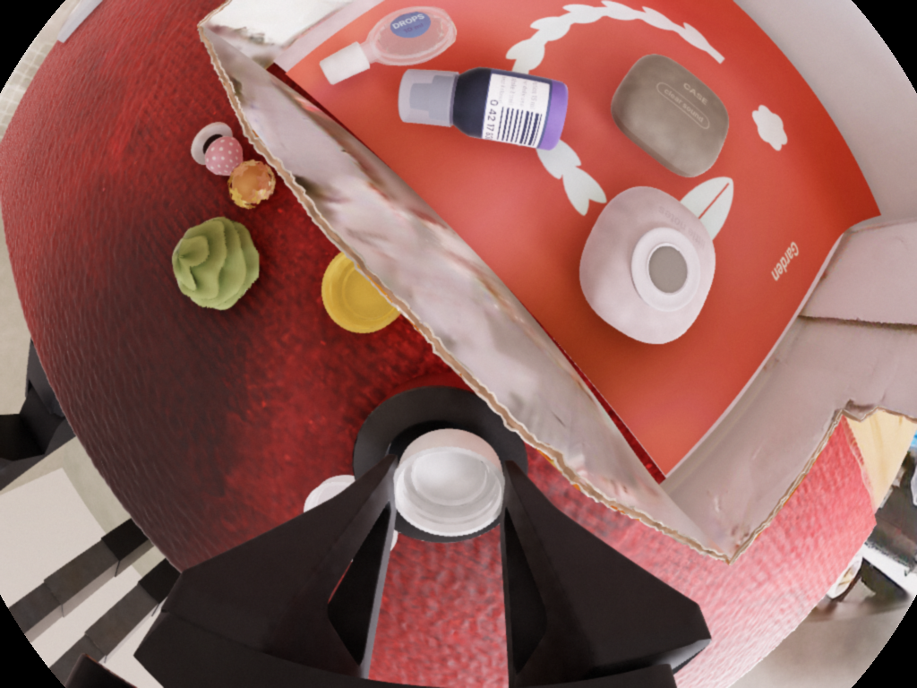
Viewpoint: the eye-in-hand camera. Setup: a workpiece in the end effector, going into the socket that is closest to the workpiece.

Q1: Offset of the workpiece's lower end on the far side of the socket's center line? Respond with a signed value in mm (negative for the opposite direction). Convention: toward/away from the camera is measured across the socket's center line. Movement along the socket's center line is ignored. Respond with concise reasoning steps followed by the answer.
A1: Leading end at (450, 470), socket at (438, 473)
Gap along the axis ≈ 3.0 mm
Pushed straight in, it lands at (450, 467)
Its miss has a component of 7.5 px toward the camera
Scale that way ≈ 2.6 px/mm
Offset = 7.5 / 2.6 = 2.9 mm
Answer: -2.9

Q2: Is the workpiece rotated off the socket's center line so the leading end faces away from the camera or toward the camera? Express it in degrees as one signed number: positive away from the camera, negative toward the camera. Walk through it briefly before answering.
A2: If it were straight, the workpiece would be seen about 26° from end-on
It's seen about 34° from end-on
Its tail end leans 34 - 26 = 8° away from the camera, so its leading end points toward the camera
Answer: -8

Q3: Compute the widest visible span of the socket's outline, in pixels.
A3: 112 px

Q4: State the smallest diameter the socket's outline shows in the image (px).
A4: 99 px

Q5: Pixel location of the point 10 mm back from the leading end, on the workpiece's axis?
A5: (449, 488)

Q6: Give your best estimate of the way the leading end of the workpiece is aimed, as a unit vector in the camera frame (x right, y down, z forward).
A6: [0.02, -0.24, 0.97]

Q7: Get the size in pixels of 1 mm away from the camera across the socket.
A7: 2.6
